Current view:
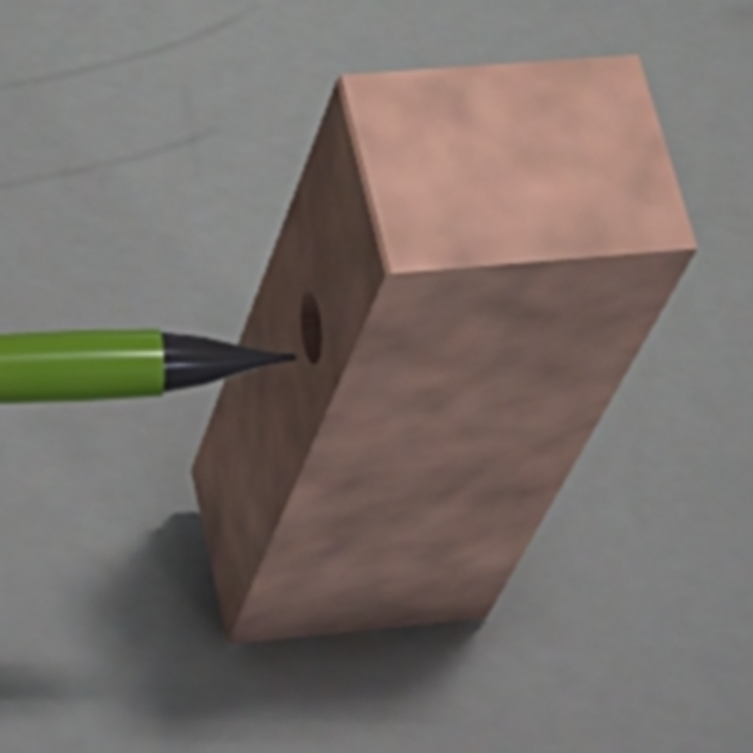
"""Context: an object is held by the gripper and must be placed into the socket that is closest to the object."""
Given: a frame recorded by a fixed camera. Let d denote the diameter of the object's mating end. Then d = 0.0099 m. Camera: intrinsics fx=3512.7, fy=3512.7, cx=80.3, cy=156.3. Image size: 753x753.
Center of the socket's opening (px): (311, 327)
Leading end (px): (295, 357)
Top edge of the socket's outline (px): (307, 290)
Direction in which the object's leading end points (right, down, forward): [1.00, -0.04, 0.09]
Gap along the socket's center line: 4.4 mm
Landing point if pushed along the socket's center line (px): (325, 354)
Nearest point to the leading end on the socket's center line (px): (281, 330)
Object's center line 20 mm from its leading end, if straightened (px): (156, 369)
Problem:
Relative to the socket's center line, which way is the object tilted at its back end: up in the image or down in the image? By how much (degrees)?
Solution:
3° up
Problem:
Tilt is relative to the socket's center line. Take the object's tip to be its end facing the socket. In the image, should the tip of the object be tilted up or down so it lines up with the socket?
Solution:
up
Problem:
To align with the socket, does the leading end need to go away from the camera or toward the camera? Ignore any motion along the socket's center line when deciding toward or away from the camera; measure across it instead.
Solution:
Away
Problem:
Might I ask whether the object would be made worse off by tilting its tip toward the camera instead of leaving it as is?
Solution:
Yes
